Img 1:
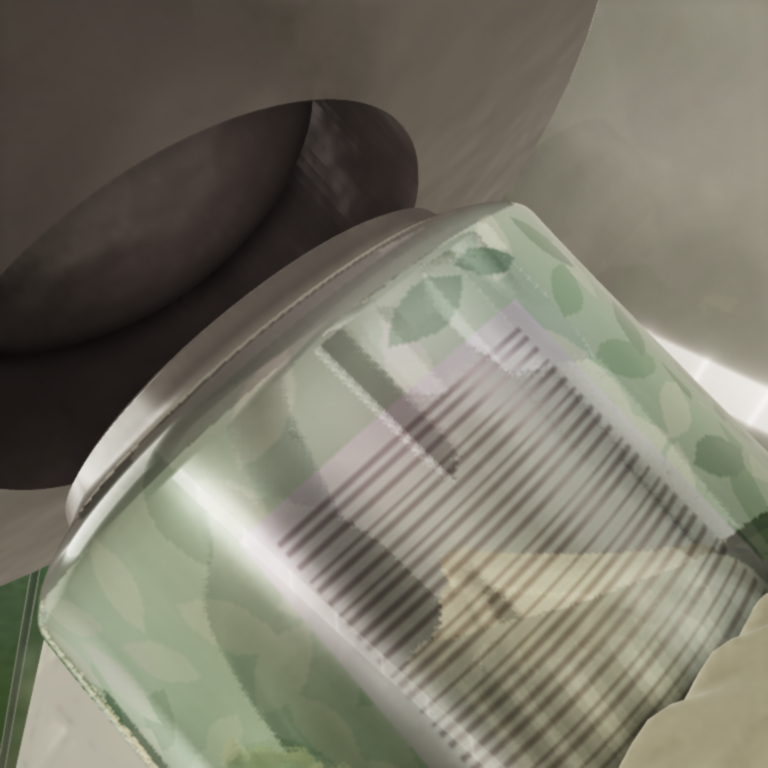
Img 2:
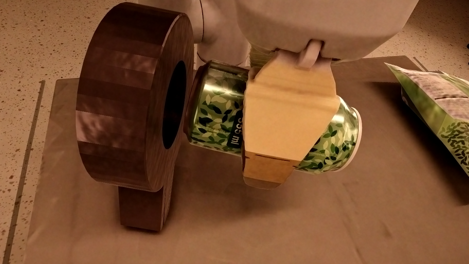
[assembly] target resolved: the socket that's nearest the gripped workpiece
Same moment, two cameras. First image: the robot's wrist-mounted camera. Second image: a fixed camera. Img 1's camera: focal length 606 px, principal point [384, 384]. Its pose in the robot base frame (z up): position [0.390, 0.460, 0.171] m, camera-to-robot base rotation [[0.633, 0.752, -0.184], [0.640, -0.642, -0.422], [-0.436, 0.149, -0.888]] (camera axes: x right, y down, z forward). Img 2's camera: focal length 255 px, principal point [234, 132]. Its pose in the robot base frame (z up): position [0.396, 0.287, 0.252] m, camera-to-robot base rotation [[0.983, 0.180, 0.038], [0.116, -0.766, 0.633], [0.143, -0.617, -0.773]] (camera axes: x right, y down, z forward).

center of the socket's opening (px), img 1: [224, 324]
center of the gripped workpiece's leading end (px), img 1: [269, 371]
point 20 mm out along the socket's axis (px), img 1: [318, 443]
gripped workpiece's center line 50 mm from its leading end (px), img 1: [569, 710]
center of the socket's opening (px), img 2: [175, 105]
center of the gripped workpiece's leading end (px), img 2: [191, 99]
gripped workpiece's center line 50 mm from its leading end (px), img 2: [255, 116]
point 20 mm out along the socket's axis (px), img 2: [202, 110]
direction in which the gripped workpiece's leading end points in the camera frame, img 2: [-0.96, -0.25, -0.11]
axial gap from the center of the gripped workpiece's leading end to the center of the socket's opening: 11 mm
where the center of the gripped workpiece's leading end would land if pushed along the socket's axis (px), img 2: [177, 96]
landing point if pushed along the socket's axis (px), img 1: [214, 302]
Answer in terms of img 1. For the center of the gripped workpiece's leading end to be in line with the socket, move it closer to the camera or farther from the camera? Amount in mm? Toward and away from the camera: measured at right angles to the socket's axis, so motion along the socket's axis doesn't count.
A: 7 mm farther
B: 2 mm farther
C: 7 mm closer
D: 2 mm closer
A
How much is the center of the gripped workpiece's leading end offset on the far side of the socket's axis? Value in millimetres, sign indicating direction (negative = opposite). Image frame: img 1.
-7
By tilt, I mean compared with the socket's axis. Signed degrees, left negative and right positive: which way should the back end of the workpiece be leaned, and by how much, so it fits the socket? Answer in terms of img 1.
-2.8°
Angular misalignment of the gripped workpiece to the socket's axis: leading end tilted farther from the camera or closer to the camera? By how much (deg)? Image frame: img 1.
closer, 5.1°
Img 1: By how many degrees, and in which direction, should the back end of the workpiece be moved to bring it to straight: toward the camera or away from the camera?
5.1°, toward the camera
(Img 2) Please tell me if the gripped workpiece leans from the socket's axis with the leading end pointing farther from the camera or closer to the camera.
closer
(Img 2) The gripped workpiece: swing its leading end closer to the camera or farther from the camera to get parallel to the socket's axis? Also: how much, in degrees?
farther, 3.8°
